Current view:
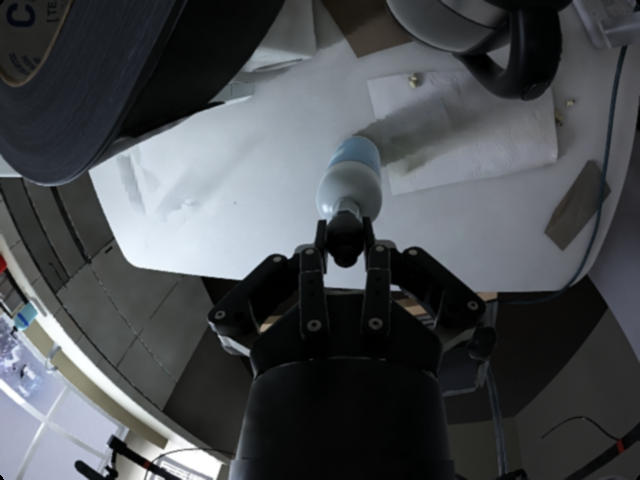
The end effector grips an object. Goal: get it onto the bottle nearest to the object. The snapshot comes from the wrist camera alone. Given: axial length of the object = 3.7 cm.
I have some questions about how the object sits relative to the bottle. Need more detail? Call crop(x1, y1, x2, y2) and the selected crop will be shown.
crop(300, 170, 400, 270)
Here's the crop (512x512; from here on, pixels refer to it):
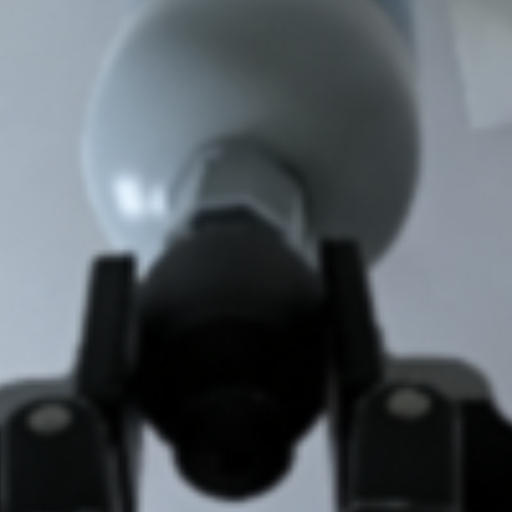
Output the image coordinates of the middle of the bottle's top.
(231,256)
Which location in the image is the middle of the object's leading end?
(230,306)
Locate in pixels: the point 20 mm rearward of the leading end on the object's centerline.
(232,385)
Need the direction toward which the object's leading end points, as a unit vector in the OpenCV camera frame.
[0.06, -0.56, 0.83]
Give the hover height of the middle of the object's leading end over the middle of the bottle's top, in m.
0.0231
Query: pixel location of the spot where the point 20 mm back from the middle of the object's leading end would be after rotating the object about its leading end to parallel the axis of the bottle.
(215,383)
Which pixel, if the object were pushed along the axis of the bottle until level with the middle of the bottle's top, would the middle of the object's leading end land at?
(244,231)
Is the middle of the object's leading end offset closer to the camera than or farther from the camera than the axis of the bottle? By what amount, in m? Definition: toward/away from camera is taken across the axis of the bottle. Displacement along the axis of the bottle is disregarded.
0.0049 m closer
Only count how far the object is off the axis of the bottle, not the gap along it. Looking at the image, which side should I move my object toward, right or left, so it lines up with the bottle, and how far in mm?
Left, 1.3 mm
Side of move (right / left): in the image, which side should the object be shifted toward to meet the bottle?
Left
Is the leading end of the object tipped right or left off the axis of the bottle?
Left
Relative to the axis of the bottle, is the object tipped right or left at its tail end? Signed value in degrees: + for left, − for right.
-6
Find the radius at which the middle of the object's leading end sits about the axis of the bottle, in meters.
0.0051
